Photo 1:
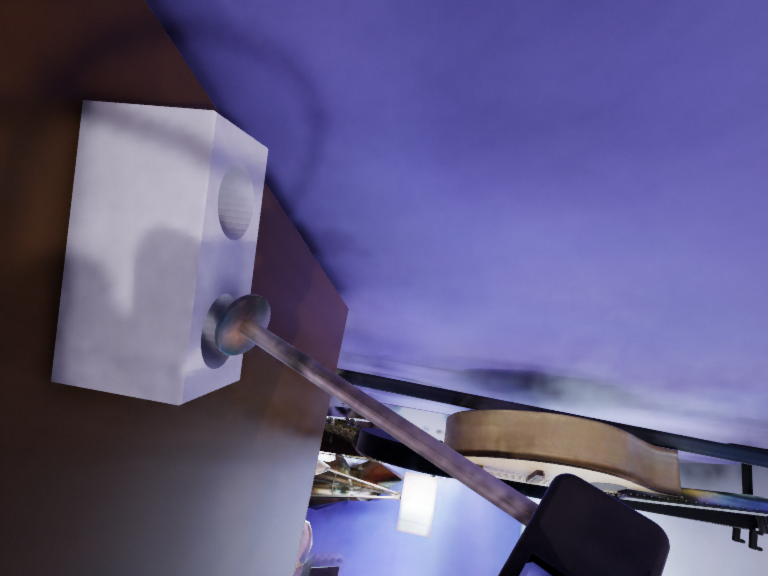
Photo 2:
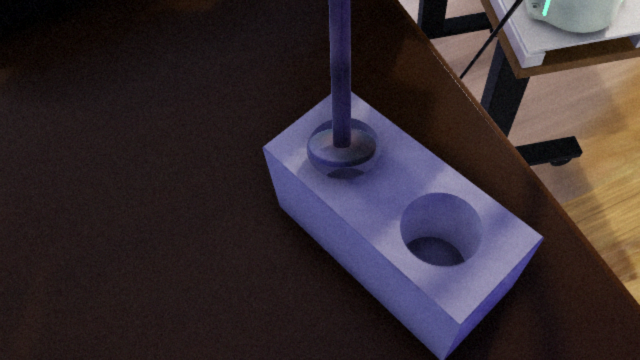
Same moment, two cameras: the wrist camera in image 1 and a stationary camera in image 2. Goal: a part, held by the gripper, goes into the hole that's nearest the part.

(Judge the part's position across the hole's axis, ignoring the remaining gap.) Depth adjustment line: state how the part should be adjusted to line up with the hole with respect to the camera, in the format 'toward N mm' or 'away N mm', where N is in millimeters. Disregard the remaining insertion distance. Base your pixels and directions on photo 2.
away 3.8 mm
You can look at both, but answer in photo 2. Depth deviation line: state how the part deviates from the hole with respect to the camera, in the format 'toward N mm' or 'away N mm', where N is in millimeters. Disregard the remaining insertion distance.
toward 3.8 mm
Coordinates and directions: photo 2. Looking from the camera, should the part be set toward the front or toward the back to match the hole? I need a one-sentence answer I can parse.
It should be set toward the back.
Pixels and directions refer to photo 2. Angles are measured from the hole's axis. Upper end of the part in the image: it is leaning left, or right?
right
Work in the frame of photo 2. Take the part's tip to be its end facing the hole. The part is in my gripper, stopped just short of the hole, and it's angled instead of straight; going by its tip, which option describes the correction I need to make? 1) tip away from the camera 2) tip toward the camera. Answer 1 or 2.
1
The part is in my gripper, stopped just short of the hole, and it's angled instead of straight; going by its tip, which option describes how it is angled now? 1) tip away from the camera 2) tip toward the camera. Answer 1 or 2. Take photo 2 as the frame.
2
